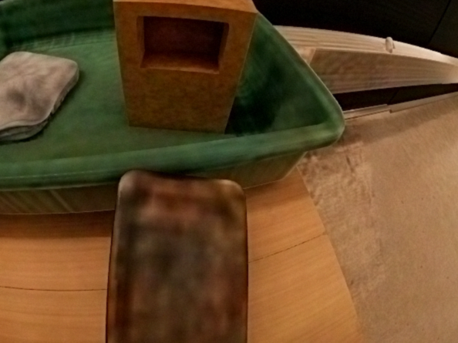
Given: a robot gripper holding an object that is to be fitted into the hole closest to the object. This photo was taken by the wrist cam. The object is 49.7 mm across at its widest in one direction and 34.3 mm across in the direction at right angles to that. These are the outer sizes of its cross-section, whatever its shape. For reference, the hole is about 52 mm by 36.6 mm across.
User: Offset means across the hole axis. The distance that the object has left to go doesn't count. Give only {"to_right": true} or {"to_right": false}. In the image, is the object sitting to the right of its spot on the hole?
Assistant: {"to_right": true}
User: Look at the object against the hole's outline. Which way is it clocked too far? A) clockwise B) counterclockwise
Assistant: A
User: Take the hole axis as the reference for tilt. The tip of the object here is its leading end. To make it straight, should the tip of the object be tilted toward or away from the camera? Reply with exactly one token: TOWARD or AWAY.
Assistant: AWAY
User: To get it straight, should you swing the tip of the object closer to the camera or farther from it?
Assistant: farther
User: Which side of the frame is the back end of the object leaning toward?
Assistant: Right
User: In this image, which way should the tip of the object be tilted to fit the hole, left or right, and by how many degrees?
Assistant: Right, 2 degrees
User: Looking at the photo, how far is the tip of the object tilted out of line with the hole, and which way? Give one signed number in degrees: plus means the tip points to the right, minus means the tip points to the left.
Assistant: -2°
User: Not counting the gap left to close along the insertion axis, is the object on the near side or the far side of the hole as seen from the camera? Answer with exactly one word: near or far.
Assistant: far
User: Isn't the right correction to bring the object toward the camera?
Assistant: Yes
